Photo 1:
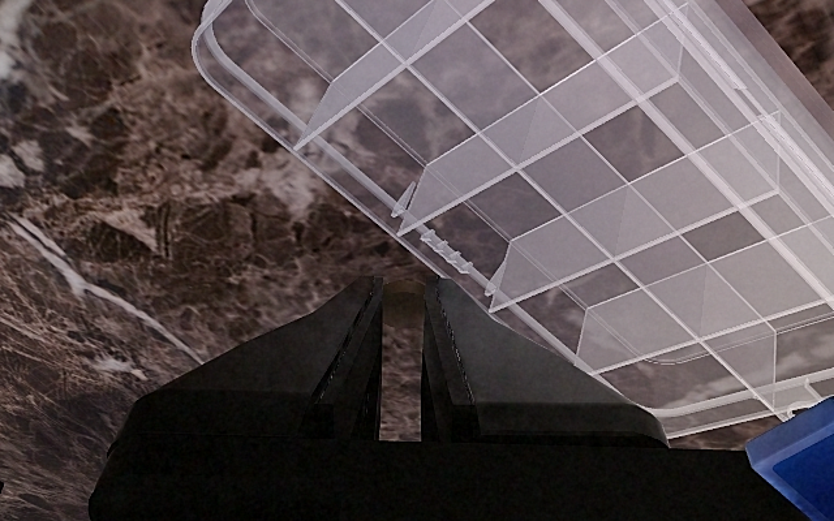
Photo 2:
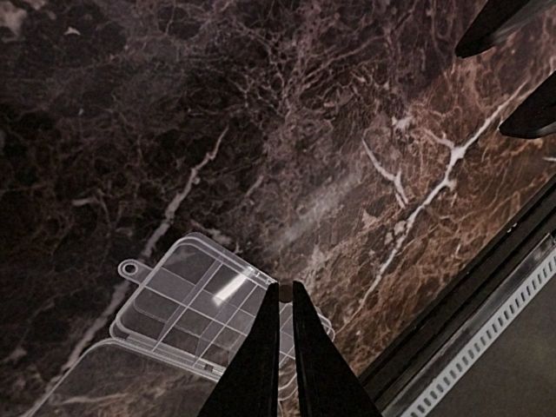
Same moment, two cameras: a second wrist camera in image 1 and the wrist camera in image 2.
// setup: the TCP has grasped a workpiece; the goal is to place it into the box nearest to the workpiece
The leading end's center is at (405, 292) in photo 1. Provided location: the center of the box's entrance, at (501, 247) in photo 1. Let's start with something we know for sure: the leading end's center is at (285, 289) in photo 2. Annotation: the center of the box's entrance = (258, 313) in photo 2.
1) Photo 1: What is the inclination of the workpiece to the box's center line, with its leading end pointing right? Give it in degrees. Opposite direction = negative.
-15

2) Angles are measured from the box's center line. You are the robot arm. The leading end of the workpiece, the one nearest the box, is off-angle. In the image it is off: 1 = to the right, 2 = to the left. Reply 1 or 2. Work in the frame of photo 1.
2

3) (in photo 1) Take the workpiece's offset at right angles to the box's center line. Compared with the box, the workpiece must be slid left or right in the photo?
Right

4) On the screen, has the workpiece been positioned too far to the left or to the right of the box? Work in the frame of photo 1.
It has been positioned too far to the left.

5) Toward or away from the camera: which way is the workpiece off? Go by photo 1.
Away from the camera
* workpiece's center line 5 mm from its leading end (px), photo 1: (404, 314)
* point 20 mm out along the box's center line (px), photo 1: (474, 335)
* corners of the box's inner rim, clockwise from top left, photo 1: (399, 236), (516, 171), (610, 259), (488, 311)
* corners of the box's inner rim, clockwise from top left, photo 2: (258, 284), (287, 302), (258, 340), (226, 325)
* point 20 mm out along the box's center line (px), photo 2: (262, 344)
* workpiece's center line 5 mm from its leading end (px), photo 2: (285, 295)
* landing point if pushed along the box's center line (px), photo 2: (283, 286)
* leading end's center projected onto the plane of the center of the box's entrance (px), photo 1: (410, 280)
